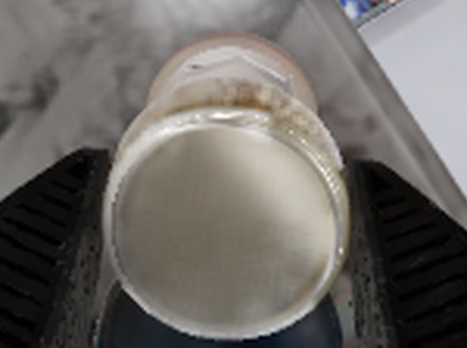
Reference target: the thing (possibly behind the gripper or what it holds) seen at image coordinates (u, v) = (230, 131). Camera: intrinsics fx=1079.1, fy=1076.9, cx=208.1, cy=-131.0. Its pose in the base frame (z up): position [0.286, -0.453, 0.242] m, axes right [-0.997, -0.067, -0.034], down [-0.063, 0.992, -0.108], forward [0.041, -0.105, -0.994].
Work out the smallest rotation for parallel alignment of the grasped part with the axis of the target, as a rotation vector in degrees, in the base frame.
[16, 1, 0]

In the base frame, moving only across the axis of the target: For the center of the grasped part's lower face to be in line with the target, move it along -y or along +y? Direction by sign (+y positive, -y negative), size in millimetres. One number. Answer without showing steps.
-1.6

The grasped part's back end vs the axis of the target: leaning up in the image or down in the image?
down
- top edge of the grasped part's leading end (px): (226,74)

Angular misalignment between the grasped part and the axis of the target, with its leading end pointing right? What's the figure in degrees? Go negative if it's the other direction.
0.5
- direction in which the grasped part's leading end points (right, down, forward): [0.04, -0.17, 0.98]
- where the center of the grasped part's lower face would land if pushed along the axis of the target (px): (231,140)

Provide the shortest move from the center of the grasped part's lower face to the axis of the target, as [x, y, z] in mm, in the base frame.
[0.5, -1.6, 0.0]
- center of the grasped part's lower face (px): (228,185)

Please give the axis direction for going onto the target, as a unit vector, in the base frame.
[0.00, 0.00, -1.00]
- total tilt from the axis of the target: 15.9°
